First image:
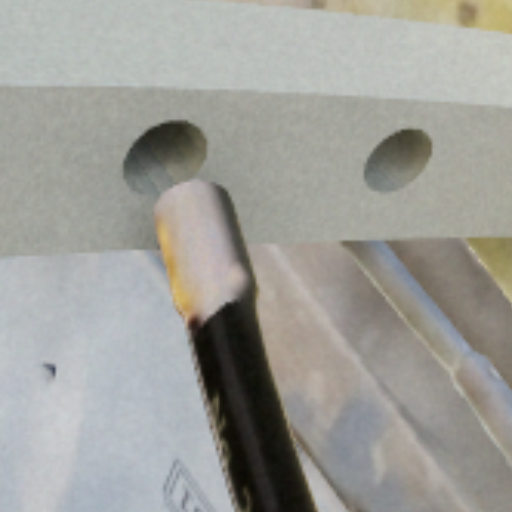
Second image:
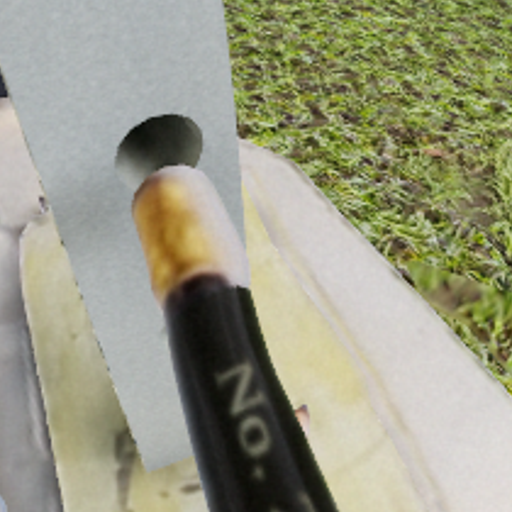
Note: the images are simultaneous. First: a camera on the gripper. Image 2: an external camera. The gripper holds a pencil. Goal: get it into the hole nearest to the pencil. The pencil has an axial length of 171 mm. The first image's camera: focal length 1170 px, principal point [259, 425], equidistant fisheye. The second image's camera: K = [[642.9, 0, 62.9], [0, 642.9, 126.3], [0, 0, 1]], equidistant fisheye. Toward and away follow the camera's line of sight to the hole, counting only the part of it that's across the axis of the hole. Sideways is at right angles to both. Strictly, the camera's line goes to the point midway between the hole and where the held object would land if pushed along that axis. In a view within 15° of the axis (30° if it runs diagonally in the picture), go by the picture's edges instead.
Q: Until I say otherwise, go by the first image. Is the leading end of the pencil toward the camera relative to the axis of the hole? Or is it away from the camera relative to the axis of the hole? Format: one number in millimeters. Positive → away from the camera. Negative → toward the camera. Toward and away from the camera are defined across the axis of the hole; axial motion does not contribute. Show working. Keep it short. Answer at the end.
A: The first image: leading end at [191, 205], hole at [165, 159]
The second image: leading end at [172, 201], hole at [159, 154]
Let g be the gap along the axis, d the offset away from the first image's camera, and s the offset to the right in the first image
s ≈ -0.9 mm
In the first image it looks 7.8 mm out along the axis: 0.69 g + 0.72 d = 7.8
In the second image it looks -2.0 mm across the axis (right is positive): -0.89 d + 0.46 s = -2.0
Solving: g = 9.4 mm, d = 1.8 mm
So: 1.8
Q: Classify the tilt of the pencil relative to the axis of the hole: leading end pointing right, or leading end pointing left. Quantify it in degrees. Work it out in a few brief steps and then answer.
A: Leading end at [191, 205]
50 mm back along its center line: [281, 488]
If it were straight, that would be at [361, 453]
The difference has a component of 85.0 px left
At about 8.19 px/mm, that's 85.0 / 8.19 = 10.4 mm
Its back end leans asin(10.4 / 50) = 12° that way, so its leading end points right
So: right, 12 deg
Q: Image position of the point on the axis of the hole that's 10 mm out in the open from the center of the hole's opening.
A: [192, 198]
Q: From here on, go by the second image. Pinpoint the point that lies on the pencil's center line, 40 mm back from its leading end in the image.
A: [268, 432]
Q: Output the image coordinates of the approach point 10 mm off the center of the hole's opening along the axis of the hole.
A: [185, 195]
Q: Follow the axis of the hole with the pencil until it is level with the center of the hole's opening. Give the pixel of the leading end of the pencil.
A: [148, 162]
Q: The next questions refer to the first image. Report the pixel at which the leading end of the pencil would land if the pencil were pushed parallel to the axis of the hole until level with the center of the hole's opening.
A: [165, 169]
